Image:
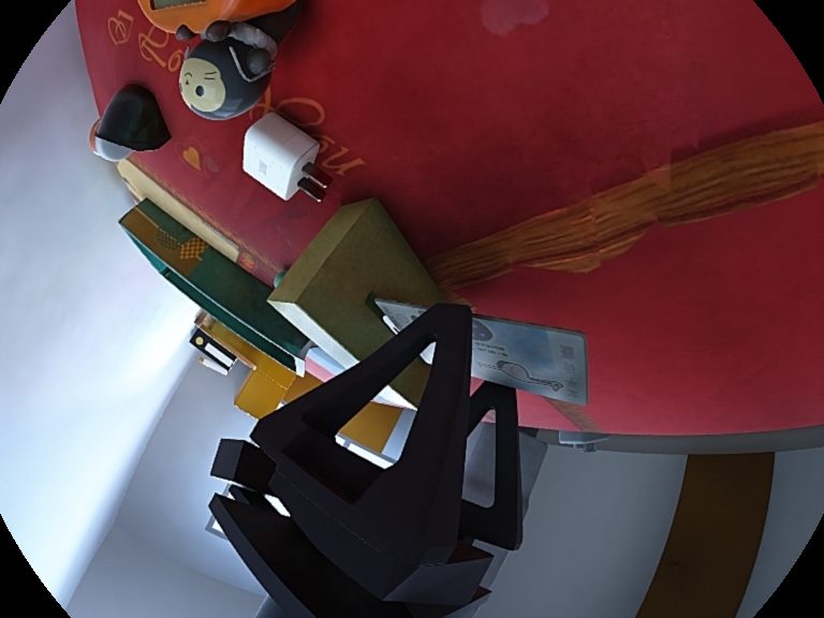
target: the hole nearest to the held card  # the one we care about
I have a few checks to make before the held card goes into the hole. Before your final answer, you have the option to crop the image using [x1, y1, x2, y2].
[330, 210, 700, 580]
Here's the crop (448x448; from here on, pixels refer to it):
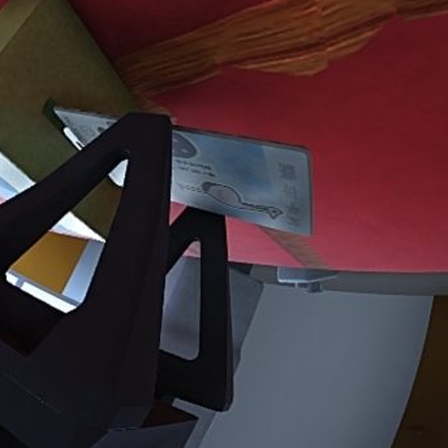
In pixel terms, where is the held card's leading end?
[77, 146]
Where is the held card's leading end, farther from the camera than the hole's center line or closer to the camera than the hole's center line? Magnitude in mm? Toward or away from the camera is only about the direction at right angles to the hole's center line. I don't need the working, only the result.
7 mm closer
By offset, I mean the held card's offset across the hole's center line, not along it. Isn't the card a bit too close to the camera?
Yes
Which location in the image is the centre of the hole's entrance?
[85, 148]
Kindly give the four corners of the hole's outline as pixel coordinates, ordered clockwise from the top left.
[49, 95], [120, 176], [113, 189], [40, 110]
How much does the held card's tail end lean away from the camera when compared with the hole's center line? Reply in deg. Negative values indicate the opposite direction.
-1
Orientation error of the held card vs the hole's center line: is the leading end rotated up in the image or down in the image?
up
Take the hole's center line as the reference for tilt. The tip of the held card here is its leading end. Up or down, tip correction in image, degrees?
Down 4°
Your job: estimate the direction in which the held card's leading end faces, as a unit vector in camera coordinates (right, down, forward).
[-0.74, -0.13, 0.66]
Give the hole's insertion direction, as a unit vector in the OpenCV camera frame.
[-0.77, -0.07, 0.64]
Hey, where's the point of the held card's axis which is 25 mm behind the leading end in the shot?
[123, 157]
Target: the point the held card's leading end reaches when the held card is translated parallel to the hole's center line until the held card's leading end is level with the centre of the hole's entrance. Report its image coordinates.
[75, 145]
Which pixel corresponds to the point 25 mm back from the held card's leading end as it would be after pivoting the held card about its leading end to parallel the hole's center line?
[125, 153]
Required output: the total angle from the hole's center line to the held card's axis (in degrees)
4
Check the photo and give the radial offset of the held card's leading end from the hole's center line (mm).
7
